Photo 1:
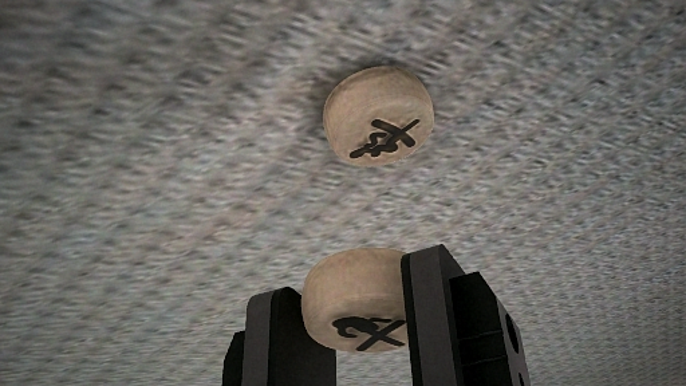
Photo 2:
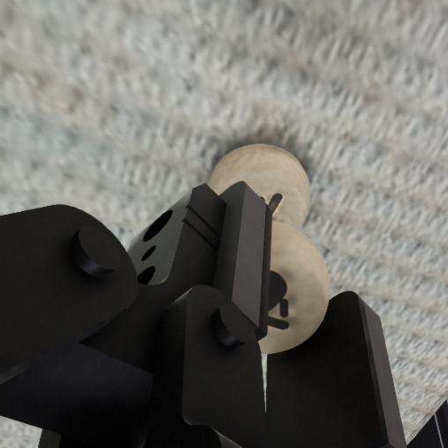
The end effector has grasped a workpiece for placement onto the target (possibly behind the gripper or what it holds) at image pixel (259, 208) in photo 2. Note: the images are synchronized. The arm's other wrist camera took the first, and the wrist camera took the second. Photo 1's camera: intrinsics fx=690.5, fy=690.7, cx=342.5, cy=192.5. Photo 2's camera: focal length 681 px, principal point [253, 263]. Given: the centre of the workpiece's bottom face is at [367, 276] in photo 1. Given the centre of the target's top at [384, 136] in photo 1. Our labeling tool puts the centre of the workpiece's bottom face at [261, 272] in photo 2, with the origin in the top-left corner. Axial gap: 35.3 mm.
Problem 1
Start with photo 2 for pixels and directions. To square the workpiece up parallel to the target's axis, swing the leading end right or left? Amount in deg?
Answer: Left, 2 degrees

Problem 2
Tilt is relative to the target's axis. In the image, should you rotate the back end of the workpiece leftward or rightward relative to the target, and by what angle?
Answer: Rightward, 2°
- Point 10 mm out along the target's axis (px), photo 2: [260, 236]
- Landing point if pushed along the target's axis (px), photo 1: [328, 136]

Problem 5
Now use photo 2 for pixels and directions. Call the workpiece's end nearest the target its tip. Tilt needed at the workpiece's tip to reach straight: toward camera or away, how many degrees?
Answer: Toward, 11°

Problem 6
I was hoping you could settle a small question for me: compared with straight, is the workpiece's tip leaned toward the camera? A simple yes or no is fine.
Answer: No
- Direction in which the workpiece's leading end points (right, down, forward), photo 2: [0.03, -0.54, 0.84]
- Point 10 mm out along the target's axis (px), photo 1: [396, 171]
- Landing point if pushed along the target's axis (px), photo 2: [258, 163]

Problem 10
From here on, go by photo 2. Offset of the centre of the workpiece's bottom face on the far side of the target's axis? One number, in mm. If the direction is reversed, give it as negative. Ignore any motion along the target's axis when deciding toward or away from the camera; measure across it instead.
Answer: -13

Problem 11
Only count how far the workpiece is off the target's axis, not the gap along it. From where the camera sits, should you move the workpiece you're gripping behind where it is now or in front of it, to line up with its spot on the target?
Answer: Behind
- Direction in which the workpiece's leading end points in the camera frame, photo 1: [-0.03, -0.81, 0.58]
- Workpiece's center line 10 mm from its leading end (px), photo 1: [370, 325]

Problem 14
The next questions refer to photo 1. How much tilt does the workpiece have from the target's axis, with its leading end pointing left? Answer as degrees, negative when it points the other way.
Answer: -11

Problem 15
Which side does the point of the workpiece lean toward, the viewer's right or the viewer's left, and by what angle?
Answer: The viewer's right, 11°
